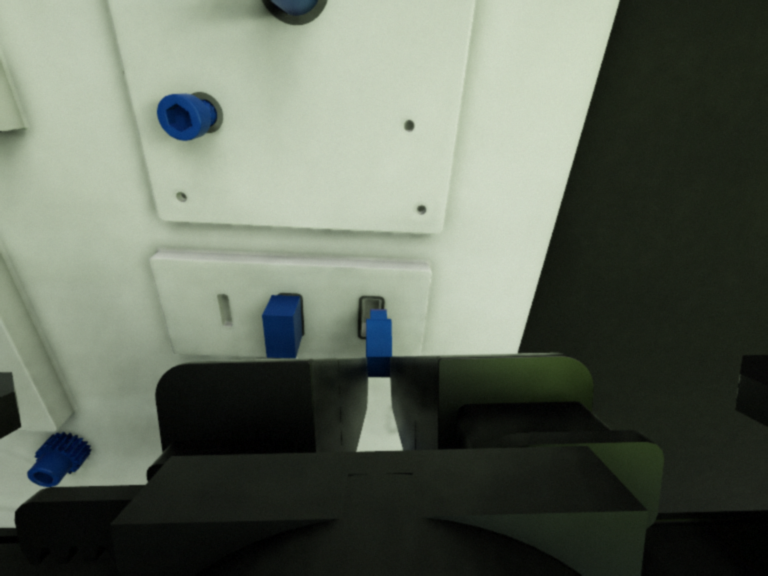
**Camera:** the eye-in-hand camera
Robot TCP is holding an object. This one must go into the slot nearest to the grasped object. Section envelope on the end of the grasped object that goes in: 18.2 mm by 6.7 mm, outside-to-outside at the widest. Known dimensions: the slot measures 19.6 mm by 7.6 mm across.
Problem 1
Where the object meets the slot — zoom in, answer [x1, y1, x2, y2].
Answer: [330, 280, 470, 420]
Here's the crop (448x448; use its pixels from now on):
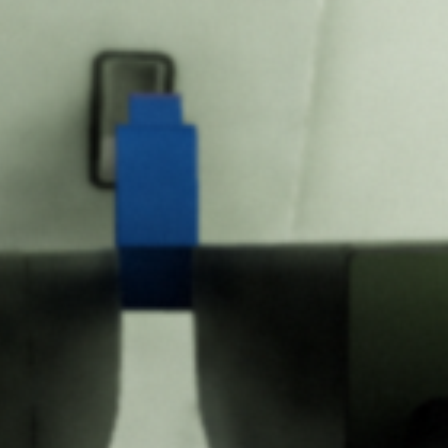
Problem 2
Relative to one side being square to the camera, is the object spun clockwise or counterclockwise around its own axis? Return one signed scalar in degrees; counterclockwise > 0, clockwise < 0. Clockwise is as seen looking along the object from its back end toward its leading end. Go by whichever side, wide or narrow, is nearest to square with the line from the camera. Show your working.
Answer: Across its leading end, its midline runs from x=128, y=151 to x=178, y=152
Square to the camera, that would run from x=128, y=152 to x=178, y=151
So it's rolled about 2° clockwise
Final answer: -2
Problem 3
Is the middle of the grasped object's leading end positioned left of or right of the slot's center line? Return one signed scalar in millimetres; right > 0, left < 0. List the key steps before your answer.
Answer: Leading end at x=153, y=152, slot at x=130, y=123
Gap along the axis ≈ 9.6 mm
Pushed straight in, it lands at x=153, y=112
Its miss has a component of 22.3 px right
Scale that way ≈ 7.17 px/mm
Offset = 22.3 / 7.17 = 3.1 mm
Final answer: 3.1
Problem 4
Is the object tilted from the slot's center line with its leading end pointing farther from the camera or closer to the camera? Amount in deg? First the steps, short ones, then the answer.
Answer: Leading end at x=153, y=152
20 mm back along its center line: x=155, y=247
If it were straight, that would be at x=154, y=249
The difference has a component of 2.3 px closer to the camera
At about 6.69 px/mm, that's 2.3 / 6.69 = 0.3 mm
Its back end leans asin(0.3 / 20) = 1° that way, so its leading end points farther from the camera
Final answer: 1° farther
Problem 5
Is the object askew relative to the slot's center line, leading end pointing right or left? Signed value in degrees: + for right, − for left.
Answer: 0
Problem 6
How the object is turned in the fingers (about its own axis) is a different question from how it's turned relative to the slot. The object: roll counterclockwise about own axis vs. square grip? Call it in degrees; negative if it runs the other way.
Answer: -3
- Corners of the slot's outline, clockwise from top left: x=105, y=62, x=161, y=64, x=154, y=181, x=101, y=179
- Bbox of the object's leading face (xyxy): [127, 92, 181, 208]
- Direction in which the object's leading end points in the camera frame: [-0.03, -0.47, 0.88]
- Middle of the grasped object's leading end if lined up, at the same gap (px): x=130, y=163
